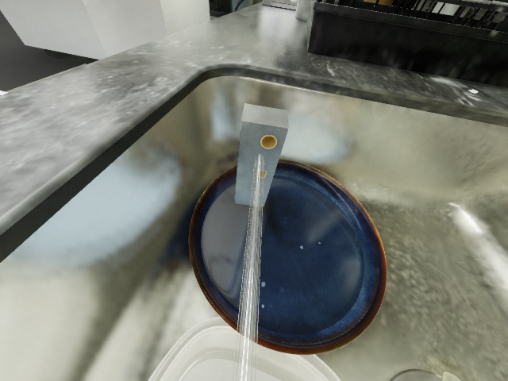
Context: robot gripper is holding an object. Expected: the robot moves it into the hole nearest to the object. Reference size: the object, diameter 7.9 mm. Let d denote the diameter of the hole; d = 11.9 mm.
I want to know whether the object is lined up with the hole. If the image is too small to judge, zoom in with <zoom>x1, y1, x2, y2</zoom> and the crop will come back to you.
<zoom>210, 120, 310, 220</zoom>
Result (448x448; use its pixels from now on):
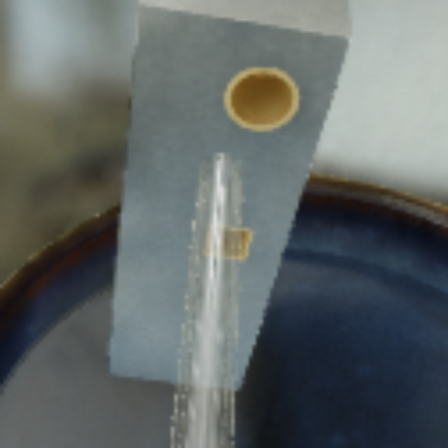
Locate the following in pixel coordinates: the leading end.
[221, 170]
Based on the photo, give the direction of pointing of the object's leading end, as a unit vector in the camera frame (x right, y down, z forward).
[0.07, -0.73, 0.68]
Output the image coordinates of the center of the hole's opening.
[261, 99]
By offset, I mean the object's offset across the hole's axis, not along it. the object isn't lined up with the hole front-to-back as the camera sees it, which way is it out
back, away from the camera
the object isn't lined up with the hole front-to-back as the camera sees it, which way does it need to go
forward, toward the camera
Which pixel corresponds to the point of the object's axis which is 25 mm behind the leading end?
[214, 266]
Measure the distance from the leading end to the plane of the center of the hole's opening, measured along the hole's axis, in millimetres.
18
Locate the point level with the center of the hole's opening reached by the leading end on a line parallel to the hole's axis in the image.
[225, 110]
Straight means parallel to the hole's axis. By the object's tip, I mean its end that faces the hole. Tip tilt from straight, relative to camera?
3.6° away from the camera.
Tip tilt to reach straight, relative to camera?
3.6° toward the camera.
